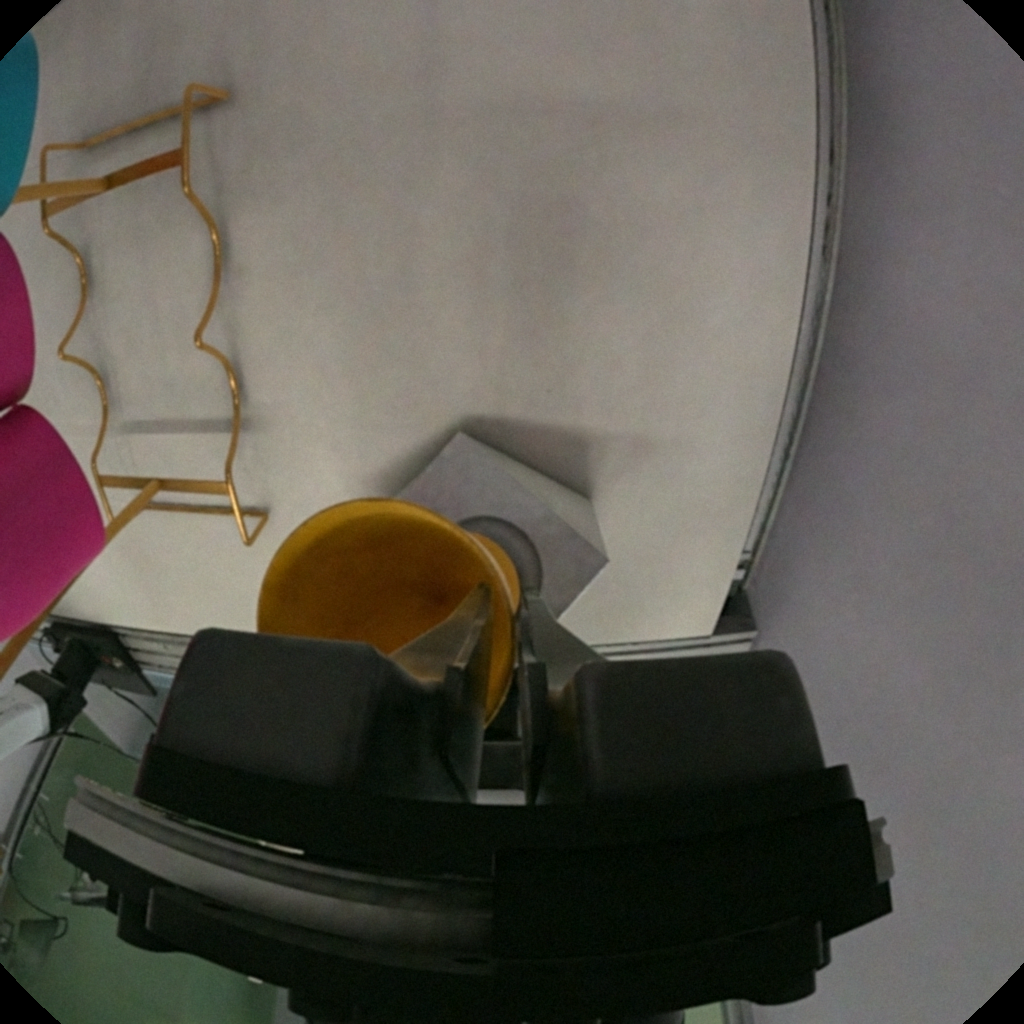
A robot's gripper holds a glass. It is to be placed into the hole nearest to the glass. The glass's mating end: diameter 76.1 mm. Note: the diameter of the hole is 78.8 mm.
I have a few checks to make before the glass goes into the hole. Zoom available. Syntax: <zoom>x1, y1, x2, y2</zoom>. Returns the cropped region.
<zoom>220, 390, 620, 790</zoom>
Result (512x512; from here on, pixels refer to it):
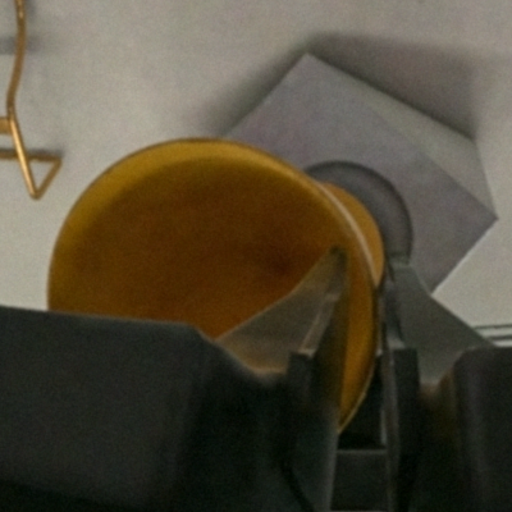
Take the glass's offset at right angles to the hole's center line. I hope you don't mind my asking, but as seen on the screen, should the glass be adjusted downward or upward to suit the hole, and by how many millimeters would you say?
Upward, 10.2 mm
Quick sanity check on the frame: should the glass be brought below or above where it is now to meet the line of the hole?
Above
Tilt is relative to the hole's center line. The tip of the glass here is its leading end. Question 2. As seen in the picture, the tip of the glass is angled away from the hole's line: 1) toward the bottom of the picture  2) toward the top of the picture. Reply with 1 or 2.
2
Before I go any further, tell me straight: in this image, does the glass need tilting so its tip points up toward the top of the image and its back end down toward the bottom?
No
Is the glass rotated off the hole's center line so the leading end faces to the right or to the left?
Left
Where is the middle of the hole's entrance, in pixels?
(335, 236)
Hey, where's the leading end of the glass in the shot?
(306, 257)
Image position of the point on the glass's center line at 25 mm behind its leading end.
(298, 261)
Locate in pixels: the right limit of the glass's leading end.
(383, 257)
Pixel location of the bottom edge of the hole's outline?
(335, 312)
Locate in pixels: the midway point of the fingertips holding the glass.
(369, 249)
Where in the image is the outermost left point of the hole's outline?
(262, 235)
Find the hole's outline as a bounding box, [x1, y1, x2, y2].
[262, 160, 412, 312]
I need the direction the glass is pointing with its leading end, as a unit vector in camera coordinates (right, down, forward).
[0.05, 0.08, 1.00]
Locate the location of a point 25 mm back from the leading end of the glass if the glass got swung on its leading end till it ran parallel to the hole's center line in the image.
(294, 259)
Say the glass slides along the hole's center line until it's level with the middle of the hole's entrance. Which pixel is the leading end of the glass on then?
(311, 256)
